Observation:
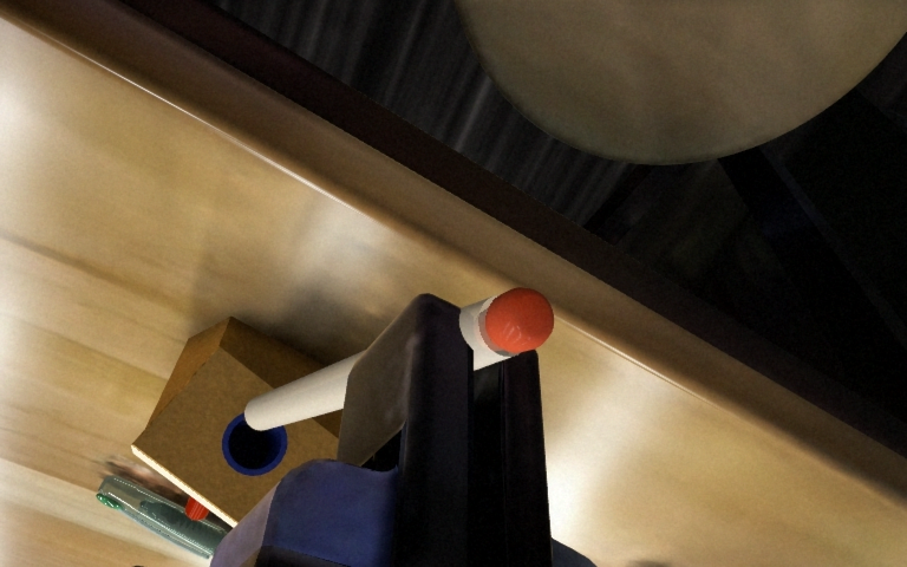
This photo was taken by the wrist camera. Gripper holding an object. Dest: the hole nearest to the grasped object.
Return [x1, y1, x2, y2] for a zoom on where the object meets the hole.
[160, 330, 310, 480]
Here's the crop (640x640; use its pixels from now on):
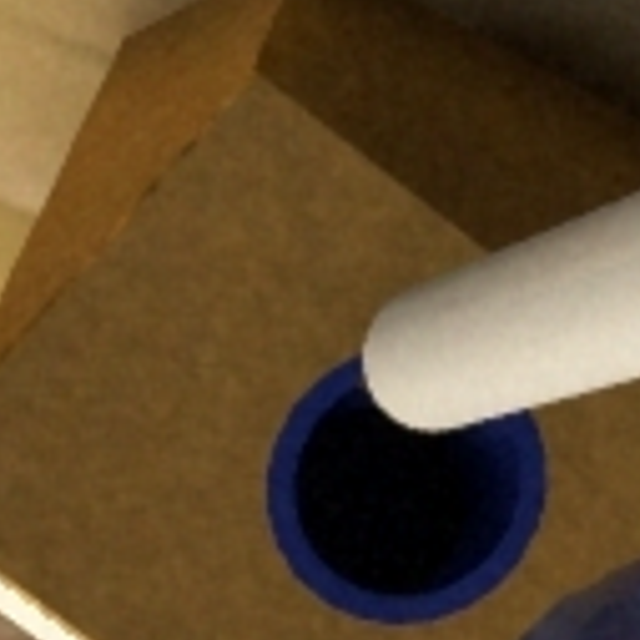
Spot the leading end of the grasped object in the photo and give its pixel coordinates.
(363, 382)
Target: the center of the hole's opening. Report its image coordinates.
(409, 482)
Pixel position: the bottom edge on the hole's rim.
(400, 596)
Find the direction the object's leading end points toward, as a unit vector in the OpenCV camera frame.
[-0.50, 0.25, 0.83]
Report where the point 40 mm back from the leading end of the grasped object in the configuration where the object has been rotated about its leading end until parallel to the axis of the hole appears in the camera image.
(459, 294)
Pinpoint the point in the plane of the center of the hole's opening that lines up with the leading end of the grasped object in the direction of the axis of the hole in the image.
(356, 388)
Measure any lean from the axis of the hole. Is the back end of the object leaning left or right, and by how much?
Right, 8.1°
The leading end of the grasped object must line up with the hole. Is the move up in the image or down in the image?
Down
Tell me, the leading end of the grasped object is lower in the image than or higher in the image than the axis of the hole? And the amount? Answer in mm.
Higher, 5.6 mm
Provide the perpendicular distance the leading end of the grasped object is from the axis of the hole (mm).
6.6 mm
